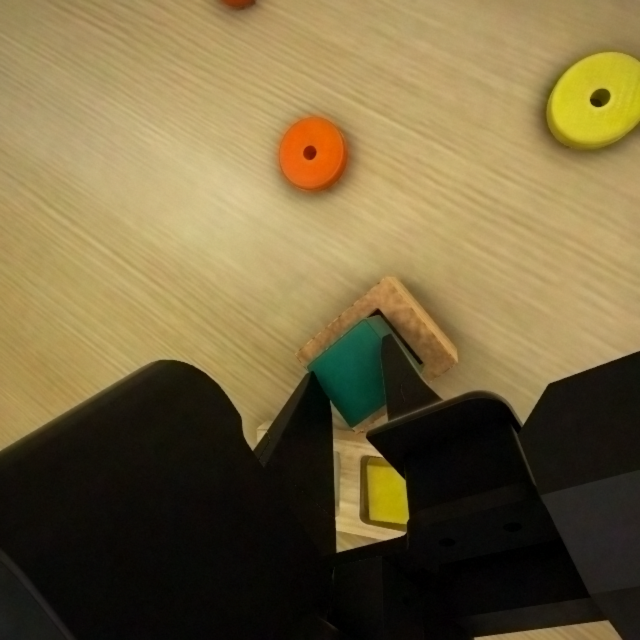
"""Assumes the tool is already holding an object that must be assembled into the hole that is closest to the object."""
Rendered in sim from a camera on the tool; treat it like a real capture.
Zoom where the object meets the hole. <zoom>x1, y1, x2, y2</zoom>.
<zoom>280, 260, 460, 440</zoom>
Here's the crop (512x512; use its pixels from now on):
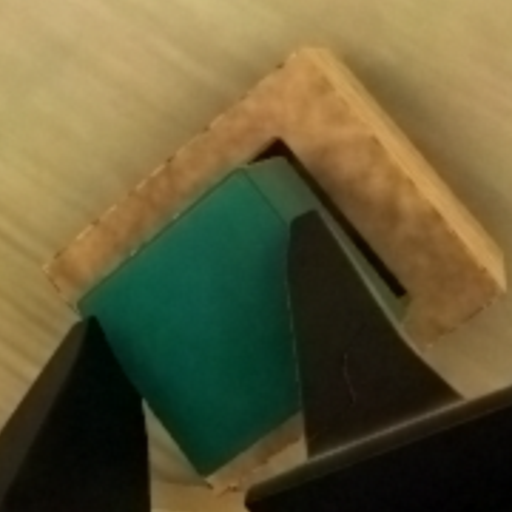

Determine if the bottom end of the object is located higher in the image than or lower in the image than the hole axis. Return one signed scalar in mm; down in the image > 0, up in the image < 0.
1.4

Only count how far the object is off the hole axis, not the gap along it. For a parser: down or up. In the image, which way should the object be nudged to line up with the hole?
up

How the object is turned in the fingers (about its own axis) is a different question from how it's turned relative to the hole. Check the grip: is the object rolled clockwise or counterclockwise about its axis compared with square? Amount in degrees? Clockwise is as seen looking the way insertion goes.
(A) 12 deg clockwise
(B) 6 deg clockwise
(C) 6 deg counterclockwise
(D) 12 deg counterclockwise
D

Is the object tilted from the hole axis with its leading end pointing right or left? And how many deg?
5 deg right

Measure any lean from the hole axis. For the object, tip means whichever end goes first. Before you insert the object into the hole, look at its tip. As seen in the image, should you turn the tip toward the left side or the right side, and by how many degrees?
The left side, 5 degrees
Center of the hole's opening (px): [259, 282]
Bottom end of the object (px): [266, 295]
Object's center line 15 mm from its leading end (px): [239, 313]
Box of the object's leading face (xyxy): [132, 152, 412, 433]
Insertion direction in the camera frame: [0.31, -0.10, 0.95]
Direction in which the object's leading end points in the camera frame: [0.39, -0.08, 0.92]
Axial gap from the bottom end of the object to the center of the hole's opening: 2.8 mm
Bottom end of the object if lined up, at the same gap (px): [256, 286]
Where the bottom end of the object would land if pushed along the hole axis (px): [269, 291]
